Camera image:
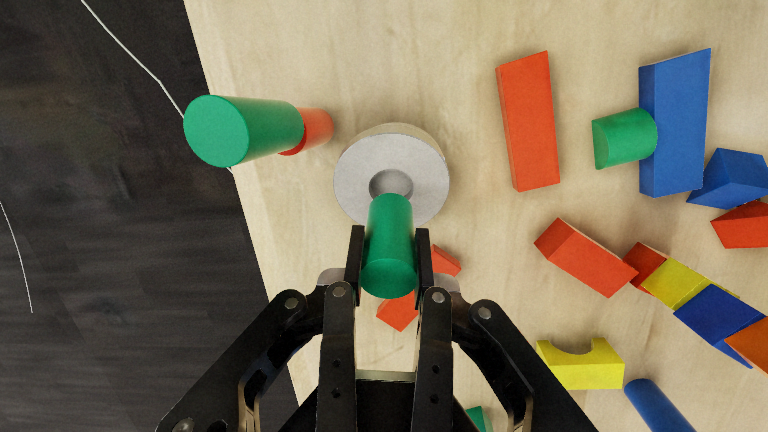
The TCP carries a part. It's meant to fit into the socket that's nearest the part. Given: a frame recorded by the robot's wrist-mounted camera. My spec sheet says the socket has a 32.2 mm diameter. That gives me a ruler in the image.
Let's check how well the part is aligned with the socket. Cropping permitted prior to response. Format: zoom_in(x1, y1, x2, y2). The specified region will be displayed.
zoom_in(300, 150, 470, 320)
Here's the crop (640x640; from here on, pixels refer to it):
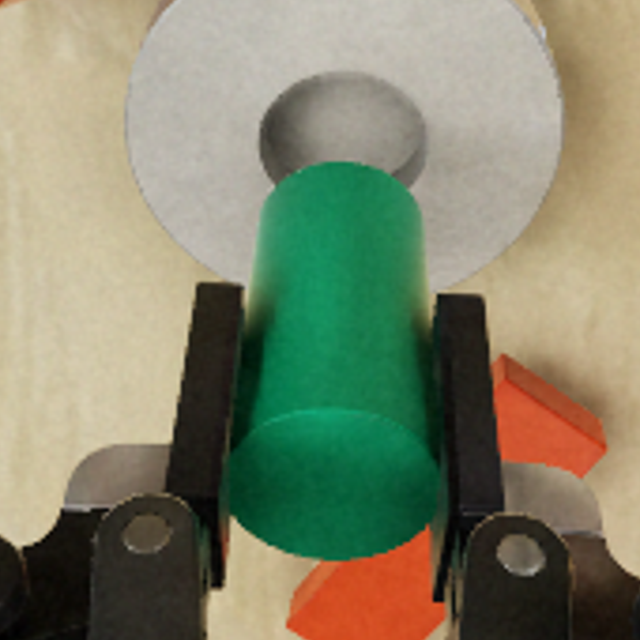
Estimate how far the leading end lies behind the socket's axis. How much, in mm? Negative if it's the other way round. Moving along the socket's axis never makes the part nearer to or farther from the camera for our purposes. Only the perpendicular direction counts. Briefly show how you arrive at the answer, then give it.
Leading end at (340, 231), socket at (343, 146)
Gap along the axis ≈ 21.2 mm
Pushed straight in, it lands at (342, 164)
Its miss has a component of 17.8 px away from the viewer
Scale that way ≈ 4.42 px/mm
Offset = 17.8 / 4.42 = 4.0 mm
Answer: +4.0
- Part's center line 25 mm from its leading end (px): (337, 322)
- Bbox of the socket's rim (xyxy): [258, 71, 428, 215]
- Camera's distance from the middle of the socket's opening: 20.4 cm
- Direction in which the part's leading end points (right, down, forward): [0.04, -0.58, 0.81]
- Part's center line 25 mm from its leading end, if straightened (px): (339, 326)
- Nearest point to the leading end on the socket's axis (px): (341, 212)
